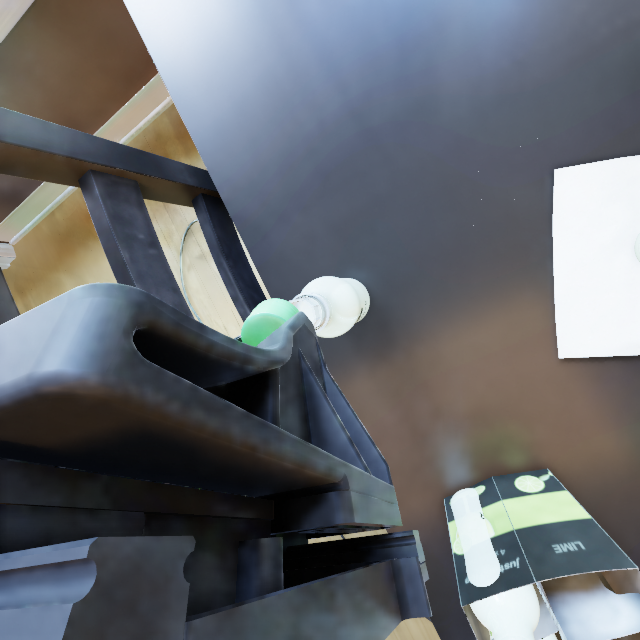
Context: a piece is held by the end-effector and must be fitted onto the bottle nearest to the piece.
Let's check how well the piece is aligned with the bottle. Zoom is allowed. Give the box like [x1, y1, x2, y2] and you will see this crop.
[230, 270, 340, 380]
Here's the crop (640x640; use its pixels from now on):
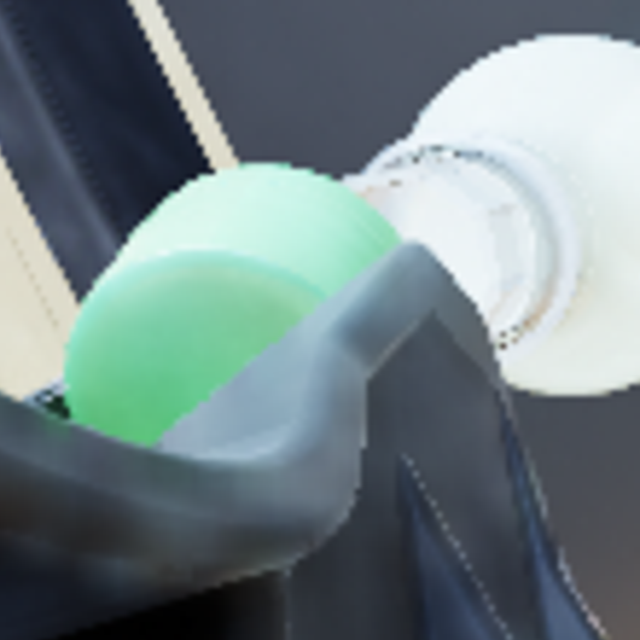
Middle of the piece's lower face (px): [278, 311]
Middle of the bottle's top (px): [402, 268]
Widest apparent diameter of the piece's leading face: 312 px
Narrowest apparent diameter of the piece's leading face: 271 px
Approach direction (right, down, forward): [0.26, -0.12, 0.96]
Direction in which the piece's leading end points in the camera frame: [0.13, -0.40, 0.91]
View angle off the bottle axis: 20.2°
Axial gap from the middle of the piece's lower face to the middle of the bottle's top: 25.2 mm
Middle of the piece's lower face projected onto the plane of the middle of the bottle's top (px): [382, 277]
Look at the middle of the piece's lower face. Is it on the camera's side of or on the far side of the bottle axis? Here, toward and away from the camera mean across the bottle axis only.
Far side
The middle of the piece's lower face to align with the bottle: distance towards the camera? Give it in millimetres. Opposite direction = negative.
2.2
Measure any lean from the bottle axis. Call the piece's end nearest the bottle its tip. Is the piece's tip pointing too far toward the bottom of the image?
No
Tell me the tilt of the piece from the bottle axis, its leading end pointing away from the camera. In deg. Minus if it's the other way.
1.9
